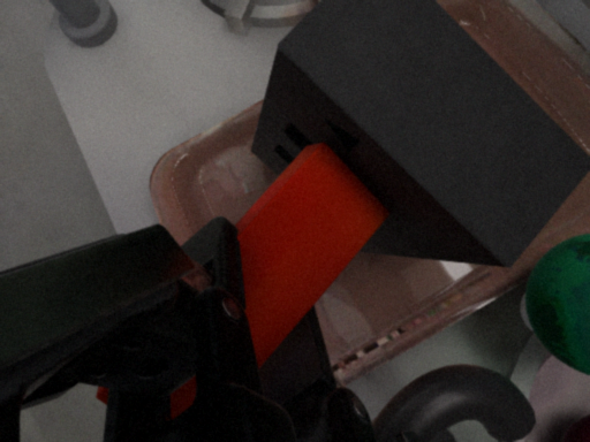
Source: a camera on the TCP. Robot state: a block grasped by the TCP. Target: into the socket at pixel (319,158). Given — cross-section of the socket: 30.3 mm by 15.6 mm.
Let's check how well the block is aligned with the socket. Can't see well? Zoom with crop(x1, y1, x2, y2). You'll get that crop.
crop(220, 80, 550, 410)
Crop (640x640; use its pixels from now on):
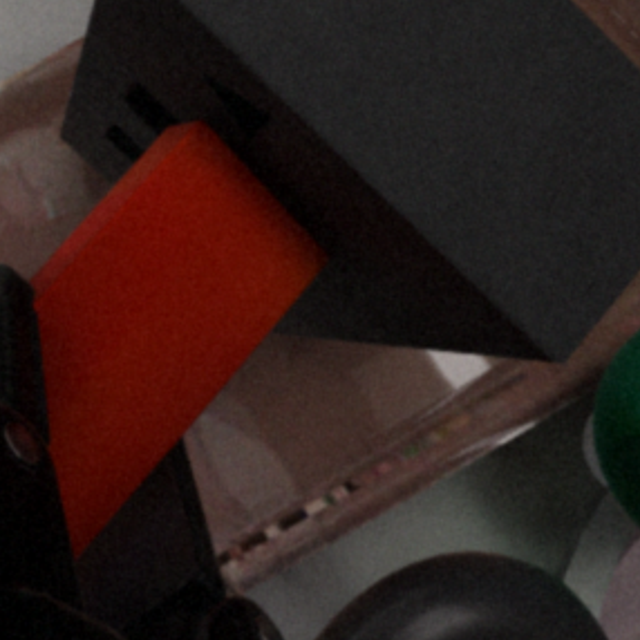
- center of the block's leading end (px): [250, 189]
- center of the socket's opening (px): [193, 152]
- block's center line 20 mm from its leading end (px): [163, 288]
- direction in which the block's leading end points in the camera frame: [0.65, -0.74, 0.13]
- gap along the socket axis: 2.3 mm
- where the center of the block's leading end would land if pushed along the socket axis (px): [260, 178]
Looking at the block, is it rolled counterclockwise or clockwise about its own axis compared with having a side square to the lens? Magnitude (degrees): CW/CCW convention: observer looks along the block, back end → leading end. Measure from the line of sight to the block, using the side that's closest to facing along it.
19° clockwise
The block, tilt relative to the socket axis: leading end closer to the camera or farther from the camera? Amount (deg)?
0°
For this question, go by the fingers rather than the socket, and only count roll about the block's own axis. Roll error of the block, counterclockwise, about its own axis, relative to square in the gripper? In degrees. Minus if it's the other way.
9
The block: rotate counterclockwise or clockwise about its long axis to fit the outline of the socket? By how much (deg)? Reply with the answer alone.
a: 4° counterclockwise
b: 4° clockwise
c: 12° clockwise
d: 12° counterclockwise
d
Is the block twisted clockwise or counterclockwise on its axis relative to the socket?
clockwise
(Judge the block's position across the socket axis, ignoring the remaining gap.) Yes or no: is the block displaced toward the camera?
Yes
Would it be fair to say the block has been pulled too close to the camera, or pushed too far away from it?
pulled
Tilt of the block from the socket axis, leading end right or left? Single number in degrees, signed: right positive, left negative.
-1
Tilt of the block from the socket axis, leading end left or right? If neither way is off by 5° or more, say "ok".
ok
